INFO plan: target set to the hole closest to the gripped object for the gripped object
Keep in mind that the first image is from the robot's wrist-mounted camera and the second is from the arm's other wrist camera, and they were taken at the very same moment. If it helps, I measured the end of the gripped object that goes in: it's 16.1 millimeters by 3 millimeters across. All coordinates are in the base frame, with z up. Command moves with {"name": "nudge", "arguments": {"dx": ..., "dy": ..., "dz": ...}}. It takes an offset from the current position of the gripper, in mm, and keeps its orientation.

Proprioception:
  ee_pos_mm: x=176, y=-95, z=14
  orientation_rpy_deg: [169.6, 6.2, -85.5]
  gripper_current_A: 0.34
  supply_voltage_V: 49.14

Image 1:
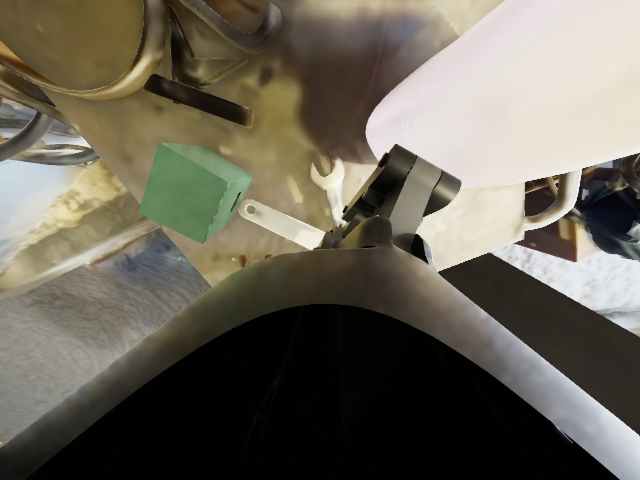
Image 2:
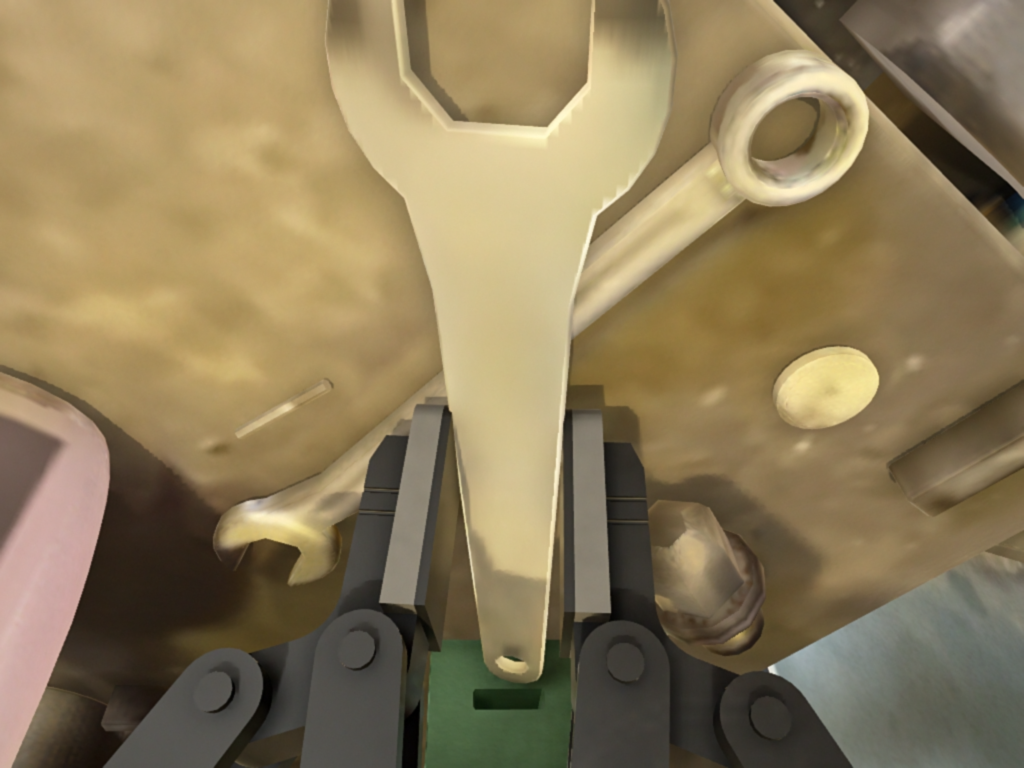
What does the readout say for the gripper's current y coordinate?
-95 mm
